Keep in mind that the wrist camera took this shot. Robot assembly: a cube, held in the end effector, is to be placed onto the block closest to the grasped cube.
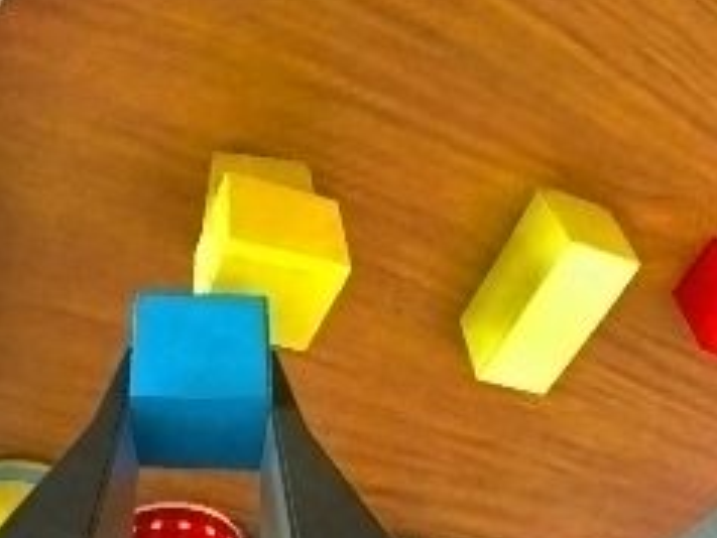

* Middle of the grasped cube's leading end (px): [201, 332]
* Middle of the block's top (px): [269, 298]
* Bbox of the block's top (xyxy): [190, 235, 353, 354]
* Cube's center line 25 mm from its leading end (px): [198, 420]
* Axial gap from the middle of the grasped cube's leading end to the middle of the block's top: 6.7 mm
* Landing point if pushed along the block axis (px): [202, 313]
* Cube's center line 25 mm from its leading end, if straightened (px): [197, 413]

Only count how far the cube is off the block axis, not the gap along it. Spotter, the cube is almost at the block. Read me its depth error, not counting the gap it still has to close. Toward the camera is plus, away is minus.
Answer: -4.9 mm

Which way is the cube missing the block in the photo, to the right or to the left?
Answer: It's missing it to the left.

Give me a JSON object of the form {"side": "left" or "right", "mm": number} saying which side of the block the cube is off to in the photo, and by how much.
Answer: {"side": "left", "mm": 16.2}

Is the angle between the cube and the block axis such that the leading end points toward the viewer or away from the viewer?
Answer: Toward

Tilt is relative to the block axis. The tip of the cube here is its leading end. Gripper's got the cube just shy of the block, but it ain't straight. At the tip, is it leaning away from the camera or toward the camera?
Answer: Toward

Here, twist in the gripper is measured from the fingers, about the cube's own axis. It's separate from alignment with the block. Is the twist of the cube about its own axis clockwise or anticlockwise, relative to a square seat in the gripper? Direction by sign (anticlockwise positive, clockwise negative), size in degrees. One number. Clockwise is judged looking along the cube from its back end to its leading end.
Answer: -1

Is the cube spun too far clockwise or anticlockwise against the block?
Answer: anticlockwise

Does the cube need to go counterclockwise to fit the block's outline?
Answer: No
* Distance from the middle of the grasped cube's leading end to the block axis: 17.0 mm
